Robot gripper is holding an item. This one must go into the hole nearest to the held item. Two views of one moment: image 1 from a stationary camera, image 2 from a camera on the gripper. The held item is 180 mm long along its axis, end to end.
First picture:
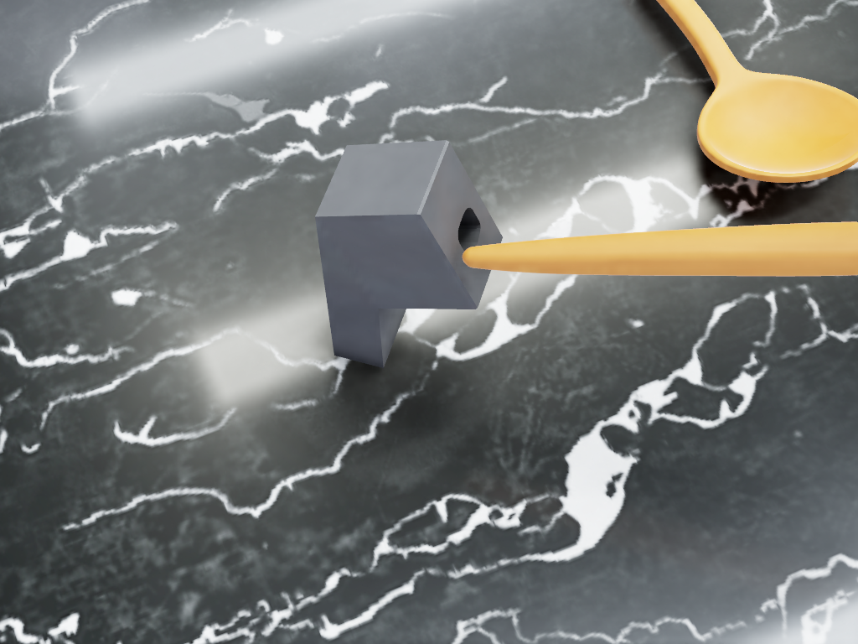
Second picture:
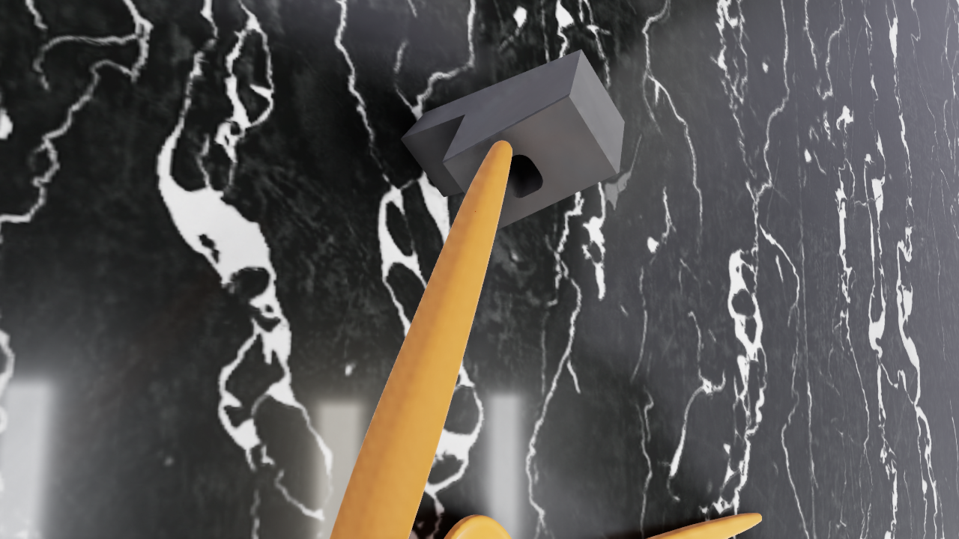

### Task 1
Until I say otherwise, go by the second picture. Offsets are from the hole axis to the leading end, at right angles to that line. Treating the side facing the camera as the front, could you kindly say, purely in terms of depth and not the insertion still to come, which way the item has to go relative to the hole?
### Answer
Toward the back
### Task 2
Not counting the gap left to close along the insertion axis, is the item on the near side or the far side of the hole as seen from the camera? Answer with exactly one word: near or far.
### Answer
near
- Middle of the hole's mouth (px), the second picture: (519, 176)
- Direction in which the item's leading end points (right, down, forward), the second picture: [0.22, -0.69, 0.69]
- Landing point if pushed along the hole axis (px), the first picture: (453, 257)
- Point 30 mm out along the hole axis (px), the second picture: (493, 256)
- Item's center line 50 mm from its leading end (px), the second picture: (442, 326)
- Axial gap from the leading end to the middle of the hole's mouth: 2.1 mm
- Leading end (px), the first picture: (462, 257)
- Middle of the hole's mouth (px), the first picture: (469, 232)
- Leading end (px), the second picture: (504, 144)
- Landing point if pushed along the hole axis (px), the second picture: (505, 139)
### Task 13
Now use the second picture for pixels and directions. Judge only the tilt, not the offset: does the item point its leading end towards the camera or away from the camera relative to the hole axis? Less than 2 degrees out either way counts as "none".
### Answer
Towards
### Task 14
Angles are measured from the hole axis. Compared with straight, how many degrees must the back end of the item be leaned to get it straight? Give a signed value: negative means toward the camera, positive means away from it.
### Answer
-9°
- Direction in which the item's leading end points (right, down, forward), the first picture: [-0.94, 0.01, 0.35]
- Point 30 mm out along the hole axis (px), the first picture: (601, 230)
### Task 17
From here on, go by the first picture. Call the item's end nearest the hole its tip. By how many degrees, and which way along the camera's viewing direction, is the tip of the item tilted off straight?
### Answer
9° toward the camera
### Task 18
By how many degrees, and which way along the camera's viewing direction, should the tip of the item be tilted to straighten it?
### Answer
9° away from the camera
